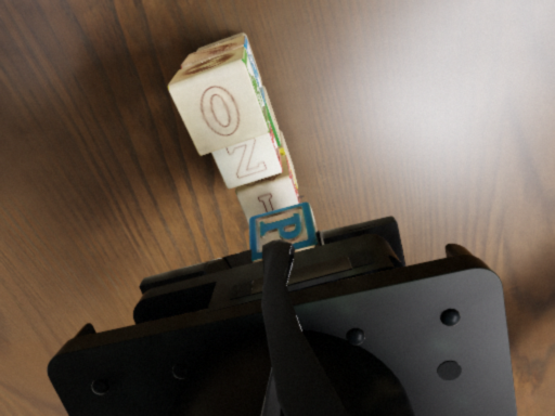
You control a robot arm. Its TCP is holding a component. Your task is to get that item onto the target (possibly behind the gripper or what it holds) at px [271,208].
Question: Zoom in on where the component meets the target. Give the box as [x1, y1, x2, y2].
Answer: [200, 130, 360, 290]
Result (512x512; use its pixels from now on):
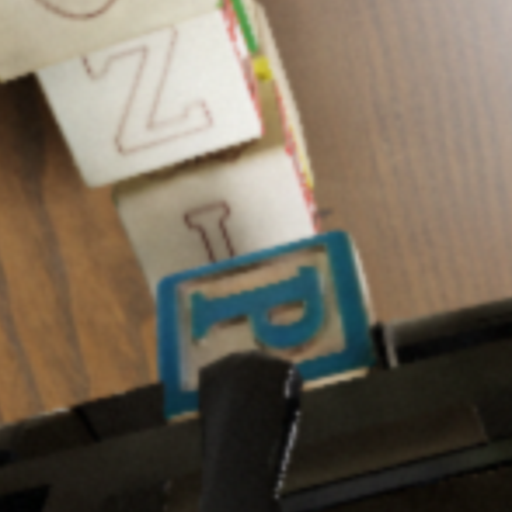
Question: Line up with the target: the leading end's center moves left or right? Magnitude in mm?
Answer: left, 6.8 mm
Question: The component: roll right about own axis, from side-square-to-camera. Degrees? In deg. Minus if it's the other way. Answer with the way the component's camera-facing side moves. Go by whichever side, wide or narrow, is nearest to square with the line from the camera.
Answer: -10
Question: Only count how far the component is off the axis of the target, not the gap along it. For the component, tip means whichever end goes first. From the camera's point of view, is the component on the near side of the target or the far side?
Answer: The far side.
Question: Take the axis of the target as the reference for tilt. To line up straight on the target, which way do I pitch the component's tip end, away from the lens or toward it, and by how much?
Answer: Away from the lens, 8°
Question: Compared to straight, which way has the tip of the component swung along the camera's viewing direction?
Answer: Toward the camera
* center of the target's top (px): [226, 249]
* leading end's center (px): [277, 321]
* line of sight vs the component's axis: 43°
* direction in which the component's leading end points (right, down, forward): [-0.07, -0.63, 0.77]
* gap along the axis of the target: 19.7 mm
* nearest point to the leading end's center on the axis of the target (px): [232, 315]
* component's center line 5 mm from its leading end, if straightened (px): [279, 340]
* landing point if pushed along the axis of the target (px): [267, 254]
